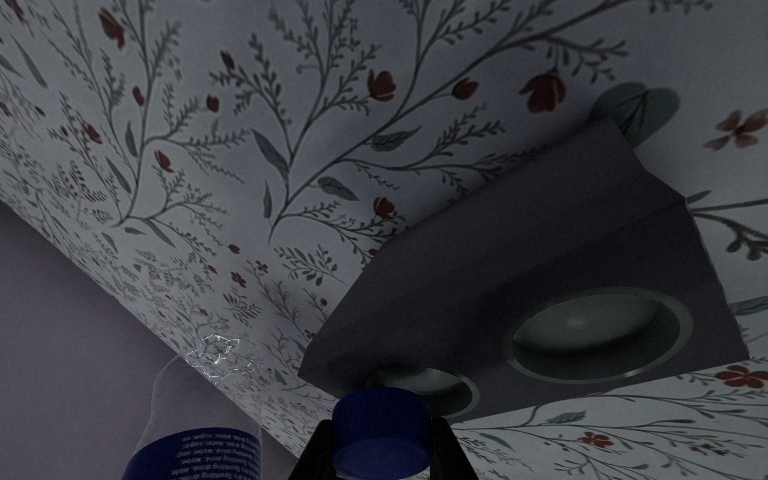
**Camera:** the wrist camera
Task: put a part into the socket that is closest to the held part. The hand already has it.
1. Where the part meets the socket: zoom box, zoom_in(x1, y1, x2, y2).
zoom_in(270, 220, 530, 480)
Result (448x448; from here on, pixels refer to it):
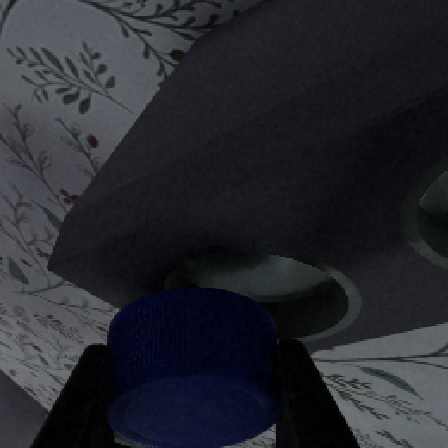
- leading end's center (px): (191, 335)
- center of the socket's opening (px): (254, 300)
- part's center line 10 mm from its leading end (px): (193, 399)
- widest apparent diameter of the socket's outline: 185 px
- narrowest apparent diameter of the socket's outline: 86 px
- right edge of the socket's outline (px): (347, 311)
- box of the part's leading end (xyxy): [107, 286, 275, 375]
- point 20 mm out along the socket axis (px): (251, 431)
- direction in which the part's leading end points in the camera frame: [-0.03, -0.53, 0.85]
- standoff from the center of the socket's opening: 7 mm
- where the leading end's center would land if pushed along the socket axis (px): (196, 294)
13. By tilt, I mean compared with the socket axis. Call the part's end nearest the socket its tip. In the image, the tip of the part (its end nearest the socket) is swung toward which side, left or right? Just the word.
left
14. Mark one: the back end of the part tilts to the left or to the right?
right
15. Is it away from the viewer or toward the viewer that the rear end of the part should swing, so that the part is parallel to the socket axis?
away
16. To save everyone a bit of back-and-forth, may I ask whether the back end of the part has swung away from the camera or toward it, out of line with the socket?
Toward
